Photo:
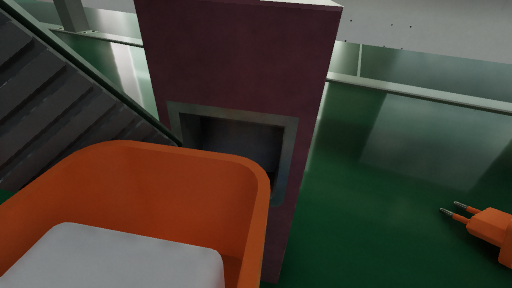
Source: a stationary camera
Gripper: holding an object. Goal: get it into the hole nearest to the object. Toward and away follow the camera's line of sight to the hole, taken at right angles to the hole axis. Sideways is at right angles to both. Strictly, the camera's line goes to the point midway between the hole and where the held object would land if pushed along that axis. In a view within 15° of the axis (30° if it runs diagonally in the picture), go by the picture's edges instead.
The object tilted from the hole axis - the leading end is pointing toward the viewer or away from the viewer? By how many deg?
0°
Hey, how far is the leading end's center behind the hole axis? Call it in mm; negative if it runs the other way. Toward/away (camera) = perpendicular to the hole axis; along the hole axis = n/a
-10.0
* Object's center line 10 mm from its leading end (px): (170, 250)
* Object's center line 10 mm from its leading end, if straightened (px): (170, 250)
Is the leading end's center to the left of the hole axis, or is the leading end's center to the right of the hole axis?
Left
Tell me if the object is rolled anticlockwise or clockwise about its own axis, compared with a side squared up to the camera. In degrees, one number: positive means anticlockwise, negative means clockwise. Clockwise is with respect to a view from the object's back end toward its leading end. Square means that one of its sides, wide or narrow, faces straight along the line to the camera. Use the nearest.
23
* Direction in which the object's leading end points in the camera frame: [0.16, -0.57, 0.81]
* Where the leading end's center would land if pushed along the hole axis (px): (228, 134)
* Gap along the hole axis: 29.8 mm
